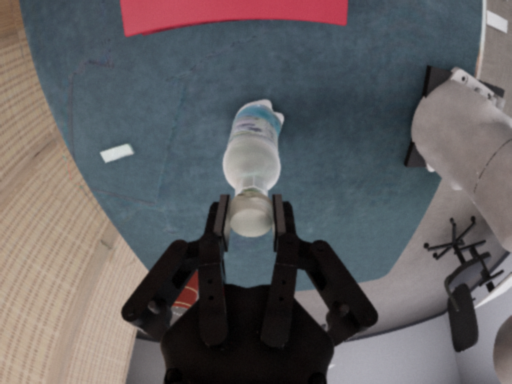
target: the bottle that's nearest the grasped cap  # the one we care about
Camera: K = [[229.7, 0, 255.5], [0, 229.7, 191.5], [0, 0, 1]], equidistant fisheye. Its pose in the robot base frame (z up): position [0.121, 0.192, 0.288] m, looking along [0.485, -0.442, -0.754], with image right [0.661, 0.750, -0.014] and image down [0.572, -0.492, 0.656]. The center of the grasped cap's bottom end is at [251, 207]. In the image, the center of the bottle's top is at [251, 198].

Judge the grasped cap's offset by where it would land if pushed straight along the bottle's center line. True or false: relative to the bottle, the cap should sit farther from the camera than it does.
True
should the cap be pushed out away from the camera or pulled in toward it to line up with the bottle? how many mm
pushed out away from the camera, 2 mm
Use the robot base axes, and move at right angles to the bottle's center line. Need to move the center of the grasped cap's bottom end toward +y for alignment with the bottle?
No
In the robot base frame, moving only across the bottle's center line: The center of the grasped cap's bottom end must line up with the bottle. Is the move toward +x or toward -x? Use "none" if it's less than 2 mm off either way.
none
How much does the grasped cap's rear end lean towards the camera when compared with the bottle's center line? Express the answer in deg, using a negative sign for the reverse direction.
-1
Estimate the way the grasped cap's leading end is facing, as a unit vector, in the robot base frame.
[0.00, 0.01, -1.00]
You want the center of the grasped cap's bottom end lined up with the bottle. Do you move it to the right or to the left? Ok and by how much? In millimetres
0 mm
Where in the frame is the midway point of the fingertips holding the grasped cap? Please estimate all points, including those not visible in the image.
[251, 208]
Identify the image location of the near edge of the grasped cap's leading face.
[252, 191]
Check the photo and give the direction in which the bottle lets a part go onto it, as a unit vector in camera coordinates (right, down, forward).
[0.01, -0.66, 0.75]
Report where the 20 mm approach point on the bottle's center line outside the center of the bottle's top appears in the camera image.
[251, 216]
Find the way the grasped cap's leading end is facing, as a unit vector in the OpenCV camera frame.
[0.02, -0.66, 0.75]
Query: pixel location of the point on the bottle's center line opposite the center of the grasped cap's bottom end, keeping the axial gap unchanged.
[251, 208]
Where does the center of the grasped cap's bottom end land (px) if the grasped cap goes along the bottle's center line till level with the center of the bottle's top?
[252, 196]
